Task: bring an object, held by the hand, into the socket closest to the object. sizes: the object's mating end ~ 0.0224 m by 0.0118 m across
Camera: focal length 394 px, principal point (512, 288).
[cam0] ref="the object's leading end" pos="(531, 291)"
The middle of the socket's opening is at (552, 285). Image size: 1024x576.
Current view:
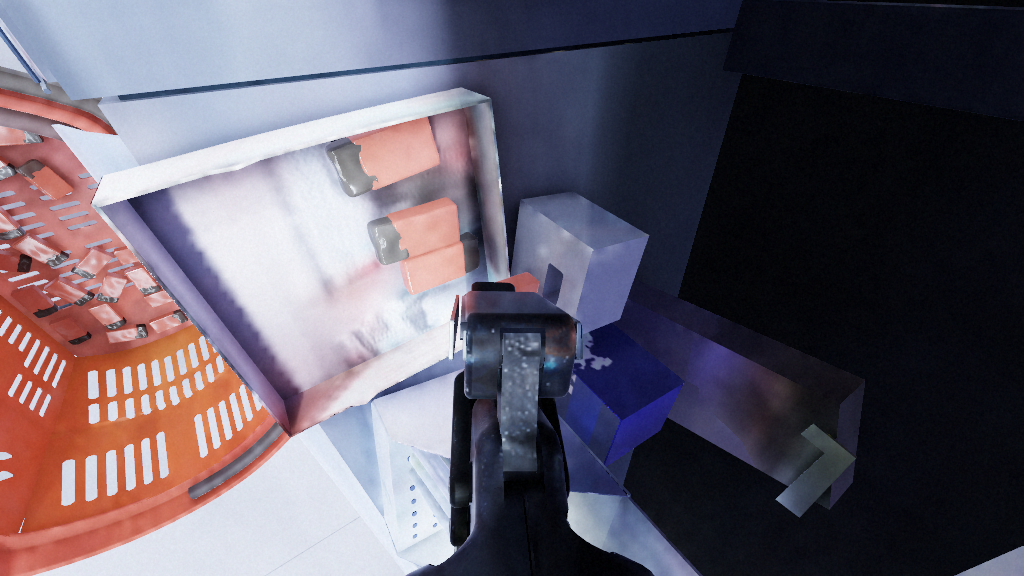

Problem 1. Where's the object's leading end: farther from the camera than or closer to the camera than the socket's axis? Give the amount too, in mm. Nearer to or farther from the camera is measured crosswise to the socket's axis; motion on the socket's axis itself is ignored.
3.7 mm farther
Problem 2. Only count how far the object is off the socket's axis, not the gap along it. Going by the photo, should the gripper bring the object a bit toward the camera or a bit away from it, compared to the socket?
A bit toward the camera, 3.7 mm.
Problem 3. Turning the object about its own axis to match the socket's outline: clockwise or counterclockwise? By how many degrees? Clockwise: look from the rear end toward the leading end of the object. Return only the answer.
0°
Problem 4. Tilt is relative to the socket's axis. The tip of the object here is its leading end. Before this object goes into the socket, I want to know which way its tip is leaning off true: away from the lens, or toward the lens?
Away from the lens
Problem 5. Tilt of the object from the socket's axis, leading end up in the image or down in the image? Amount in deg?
3° up
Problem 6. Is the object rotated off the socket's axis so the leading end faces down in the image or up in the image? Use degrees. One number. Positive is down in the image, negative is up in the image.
-3
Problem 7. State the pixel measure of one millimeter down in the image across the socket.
1.7
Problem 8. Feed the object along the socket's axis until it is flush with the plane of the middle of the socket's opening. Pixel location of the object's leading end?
(548, 286)
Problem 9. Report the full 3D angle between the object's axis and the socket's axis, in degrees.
4
